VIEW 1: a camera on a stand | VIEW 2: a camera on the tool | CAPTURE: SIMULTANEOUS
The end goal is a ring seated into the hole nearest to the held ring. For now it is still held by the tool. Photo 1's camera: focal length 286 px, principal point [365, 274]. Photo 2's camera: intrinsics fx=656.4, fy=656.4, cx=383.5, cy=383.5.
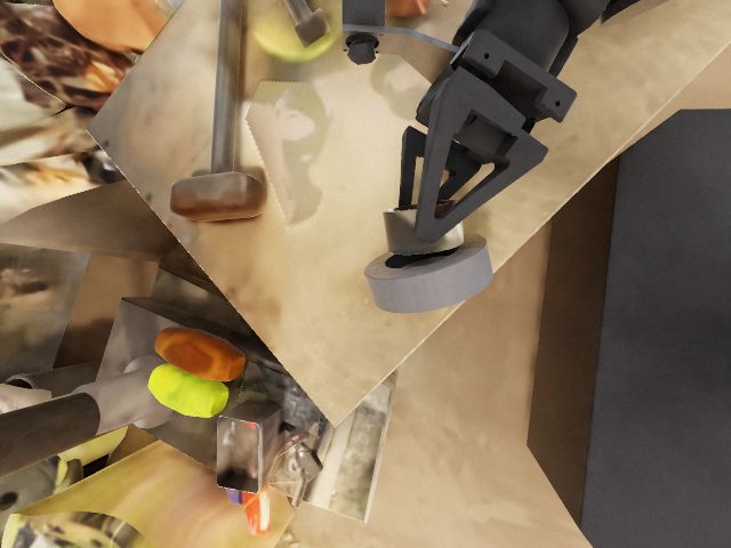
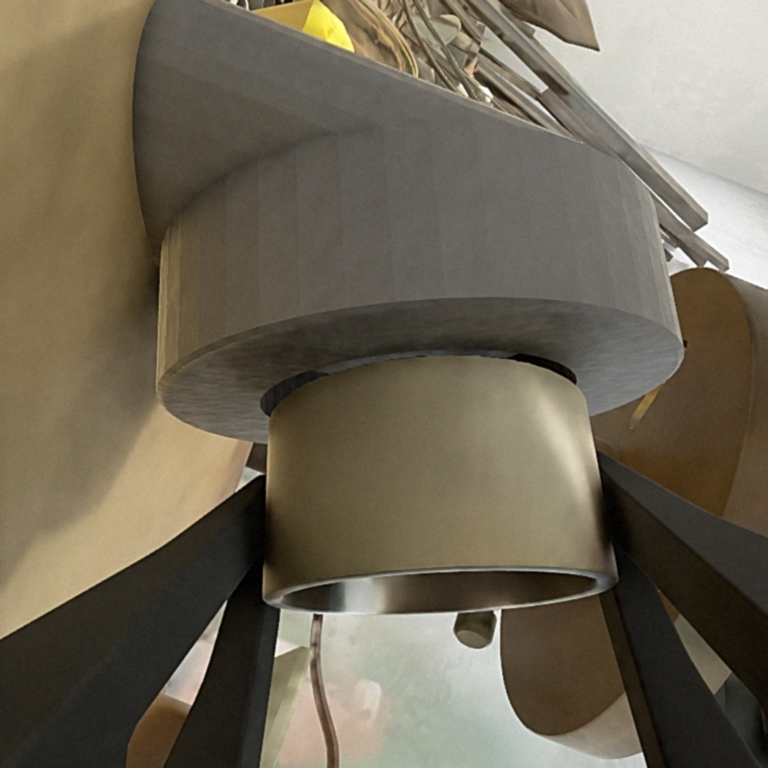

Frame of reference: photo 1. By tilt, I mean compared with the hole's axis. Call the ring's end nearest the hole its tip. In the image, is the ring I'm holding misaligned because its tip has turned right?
No
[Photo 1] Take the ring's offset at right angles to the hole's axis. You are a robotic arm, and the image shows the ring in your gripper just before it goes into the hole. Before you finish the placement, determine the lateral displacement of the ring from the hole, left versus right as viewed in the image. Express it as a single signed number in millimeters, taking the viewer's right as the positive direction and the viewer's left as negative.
+4 mm
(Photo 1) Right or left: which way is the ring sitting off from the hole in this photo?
right
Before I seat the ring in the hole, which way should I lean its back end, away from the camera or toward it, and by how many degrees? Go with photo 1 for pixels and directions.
Toward the camera, by 2 degrees.
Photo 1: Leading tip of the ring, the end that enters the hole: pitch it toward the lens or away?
Away
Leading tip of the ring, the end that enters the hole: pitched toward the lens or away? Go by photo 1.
Toward the lens
